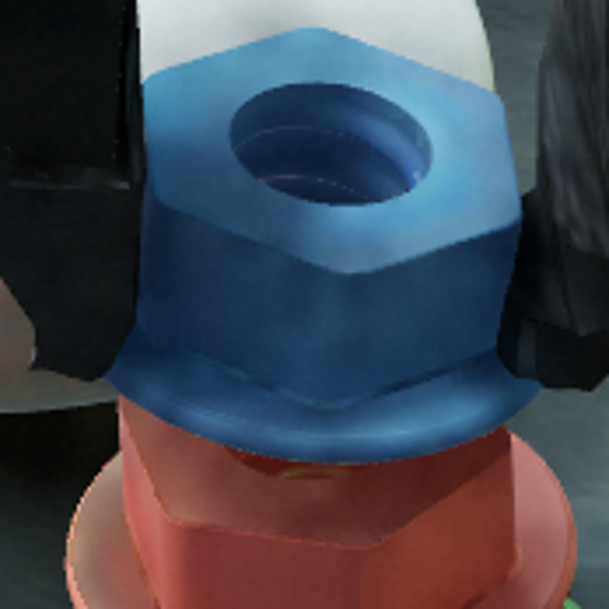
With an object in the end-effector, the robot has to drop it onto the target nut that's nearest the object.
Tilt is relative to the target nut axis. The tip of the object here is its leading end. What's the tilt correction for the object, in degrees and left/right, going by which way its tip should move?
10° right
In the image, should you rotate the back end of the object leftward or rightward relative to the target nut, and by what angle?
Leftward, 10°
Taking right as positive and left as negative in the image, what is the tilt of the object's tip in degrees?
-10°
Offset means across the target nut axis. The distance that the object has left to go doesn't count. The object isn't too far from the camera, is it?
Yes, it is.
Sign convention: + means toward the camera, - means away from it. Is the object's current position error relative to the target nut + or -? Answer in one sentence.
The error is -.
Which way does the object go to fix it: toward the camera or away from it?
Toward the camera, 2 mm.
